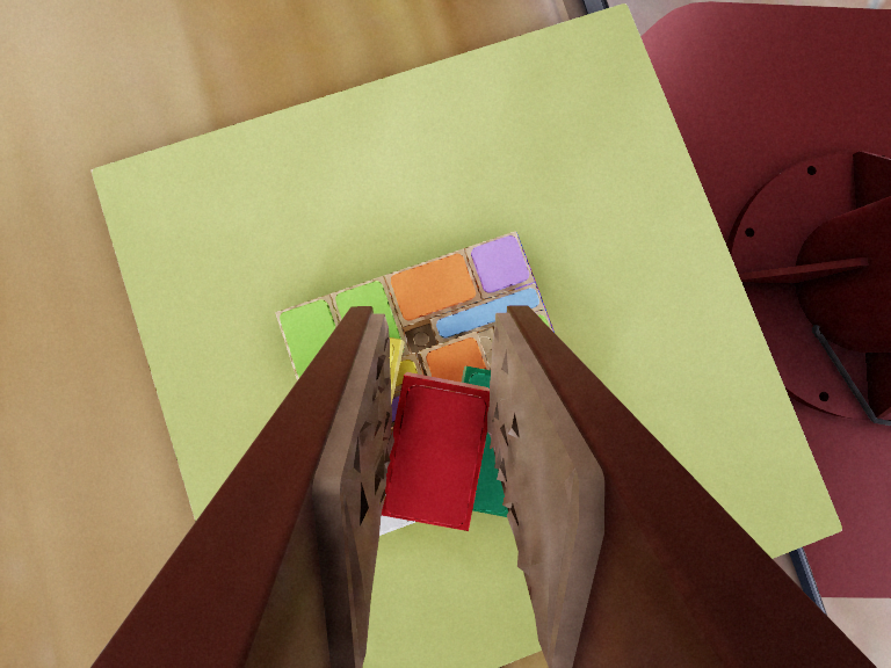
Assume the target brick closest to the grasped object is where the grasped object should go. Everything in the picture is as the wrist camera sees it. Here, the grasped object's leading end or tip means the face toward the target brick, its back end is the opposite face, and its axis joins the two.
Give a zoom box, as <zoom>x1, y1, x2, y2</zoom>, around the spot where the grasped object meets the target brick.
<zoom>280, 290, 570, 580</zoom>
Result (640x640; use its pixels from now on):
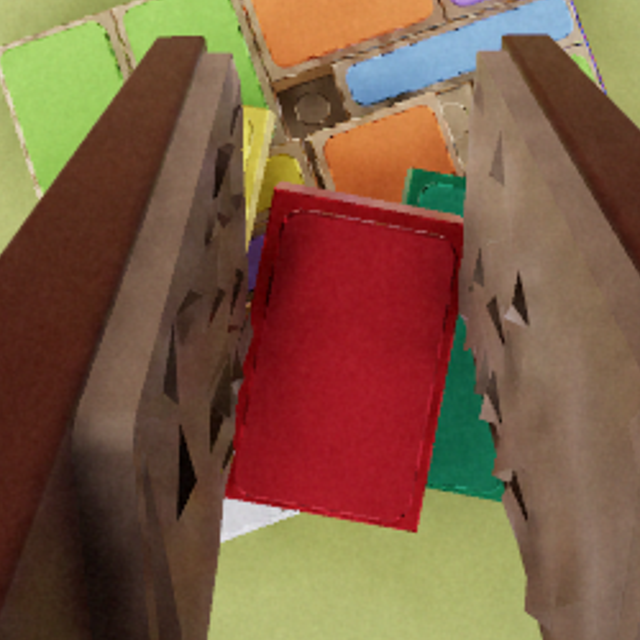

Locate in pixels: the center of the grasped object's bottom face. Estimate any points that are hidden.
(343, 333)

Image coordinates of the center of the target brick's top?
(461, 336)

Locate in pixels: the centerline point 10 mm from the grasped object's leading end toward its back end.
(345, 361)

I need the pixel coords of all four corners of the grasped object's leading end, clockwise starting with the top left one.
(280, 181), (458, 215), (407, 486), (227, 453)

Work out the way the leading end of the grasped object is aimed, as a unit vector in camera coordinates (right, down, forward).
[-0.04, 0.03, 1.00]

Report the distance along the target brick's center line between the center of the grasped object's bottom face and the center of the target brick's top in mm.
Unclear from nearly end-on: roughly 8 to 19 mm. A side view would settle it.

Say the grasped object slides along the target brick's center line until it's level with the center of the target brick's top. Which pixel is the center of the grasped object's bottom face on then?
(343, 310)

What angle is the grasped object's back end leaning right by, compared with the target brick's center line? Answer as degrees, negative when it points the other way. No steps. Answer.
0.6

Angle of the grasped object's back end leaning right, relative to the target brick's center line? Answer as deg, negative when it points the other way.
0.6

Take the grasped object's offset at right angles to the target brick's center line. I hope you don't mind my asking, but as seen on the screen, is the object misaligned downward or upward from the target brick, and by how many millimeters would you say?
Upward, 2.6 mm

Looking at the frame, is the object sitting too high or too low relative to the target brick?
Too high
